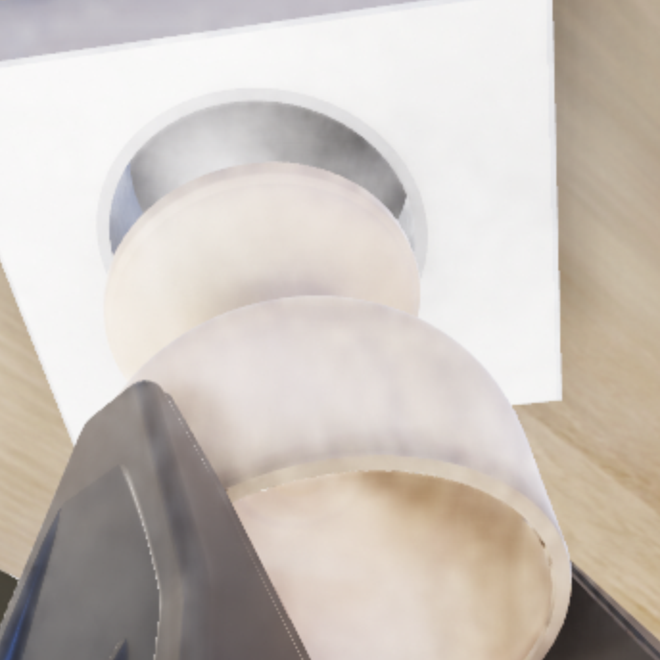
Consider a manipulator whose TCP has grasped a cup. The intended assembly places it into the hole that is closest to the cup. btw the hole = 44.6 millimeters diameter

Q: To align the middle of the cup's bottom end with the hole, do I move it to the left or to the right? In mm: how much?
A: 0.9 mm left

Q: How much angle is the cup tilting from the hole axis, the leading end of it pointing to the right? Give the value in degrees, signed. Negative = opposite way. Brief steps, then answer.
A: Leading end at [262, 302]
50 mm back along its center line: [326, 581]
If it were straight, that would be at [234, 586]
The difference has a component of 91.0 px to the right
At about 9.97 px/mm, that's 91.0 / 9.97 = 9.1 mm
Its tail end leans asin(9.1 / 50) = 10° that way, so its leading end points to the left
=> -10

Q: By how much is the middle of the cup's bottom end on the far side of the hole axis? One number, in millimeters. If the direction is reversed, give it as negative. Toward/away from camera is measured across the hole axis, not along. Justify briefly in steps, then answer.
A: Leading end at [262, 302], hole at [262, 244]
Gap along the axis ≈ 19.1 mm
Pushed straight in, it lands at [270, 226]
Its miss has a component of 18.0 px nearer to the camera
Scale that way ≈ 5.99 px/mm
Offset = 18.0 / 5.99 = 3.0 mm
=> -3.0
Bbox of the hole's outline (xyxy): [109, 101, 414, 364]
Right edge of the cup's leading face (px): [413, 304]
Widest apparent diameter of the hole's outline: 307 px
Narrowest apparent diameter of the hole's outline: 261 px
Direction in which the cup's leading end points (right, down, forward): [-0.17, -0.66, 0.73]
